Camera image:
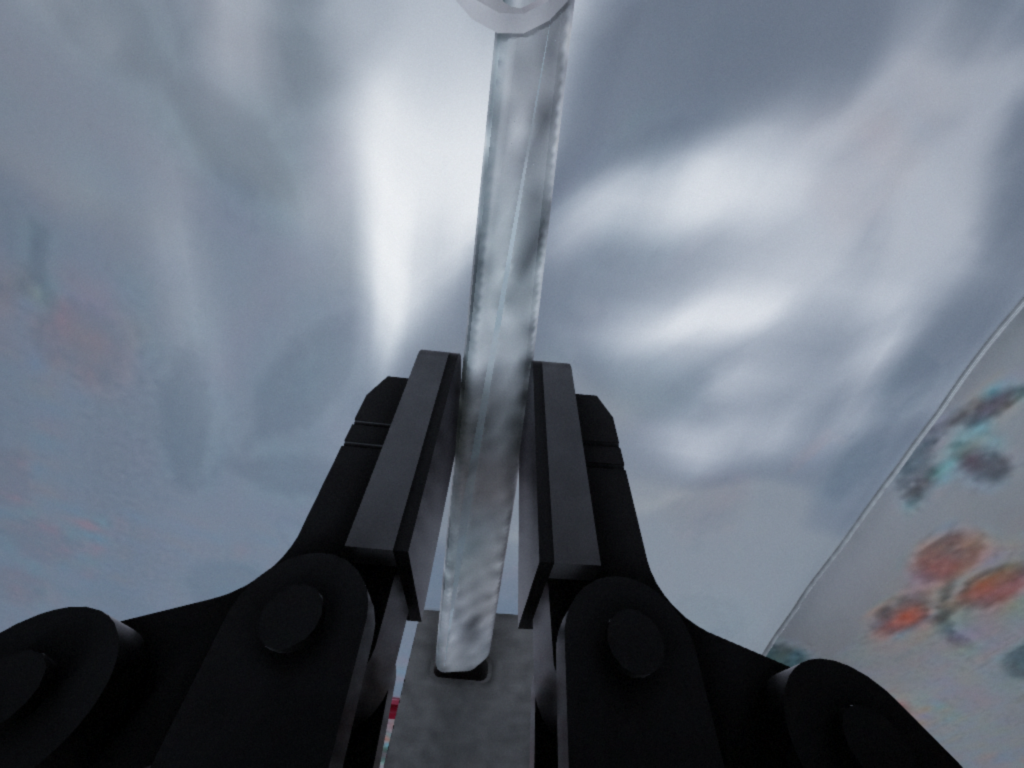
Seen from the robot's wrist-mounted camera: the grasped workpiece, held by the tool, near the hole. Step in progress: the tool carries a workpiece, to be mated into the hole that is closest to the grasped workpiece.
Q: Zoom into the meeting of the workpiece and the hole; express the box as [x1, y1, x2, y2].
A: [340, 500, 550, 710]
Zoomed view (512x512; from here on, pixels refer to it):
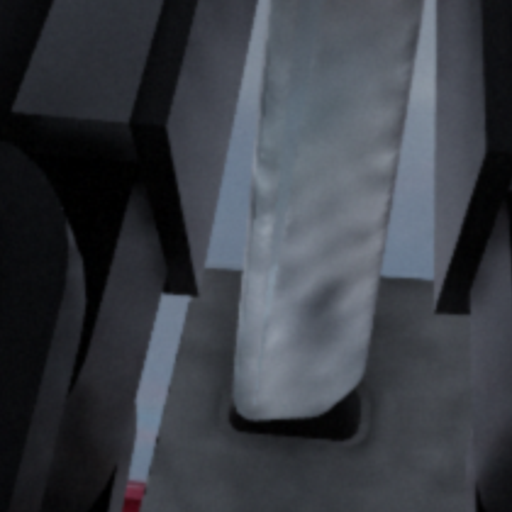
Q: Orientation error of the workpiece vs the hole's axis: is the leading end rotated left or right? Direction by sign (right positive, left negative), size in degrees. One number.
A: 0.4
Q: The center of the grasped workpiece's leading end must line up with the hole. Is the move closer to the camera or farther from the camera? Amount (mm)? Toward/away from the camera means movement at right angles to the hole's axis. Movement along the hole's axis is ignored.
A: closer, 0.1 mm
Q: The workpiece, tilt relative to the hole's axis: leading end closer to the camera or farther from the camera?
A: farther
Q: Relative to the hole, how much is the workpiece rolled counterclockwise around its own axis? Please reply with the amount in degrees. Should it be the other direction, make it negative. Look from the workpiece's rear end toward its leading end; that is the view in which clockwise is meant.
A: 14.9
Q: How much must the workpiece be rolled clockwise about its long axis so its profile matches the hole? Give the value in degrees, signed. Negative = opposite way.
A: 14.9
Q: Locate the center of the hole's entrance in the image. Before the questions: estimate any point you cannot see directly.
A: (295, 408)
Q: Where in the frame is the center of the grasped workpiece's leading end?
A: (299, 400)
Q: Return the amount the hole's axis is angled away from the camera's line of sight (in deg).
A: 29.5 degrees
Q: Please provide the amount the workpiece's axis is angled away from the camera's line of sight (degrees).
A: 25.7 degrees
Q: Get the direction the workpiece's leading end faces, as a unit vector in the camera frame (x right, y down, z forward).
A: [-0.12, 0.88, 0.47]
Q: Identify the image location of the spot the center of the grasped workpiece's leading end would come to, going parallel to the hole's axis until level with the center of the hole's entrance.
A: (298, 407)
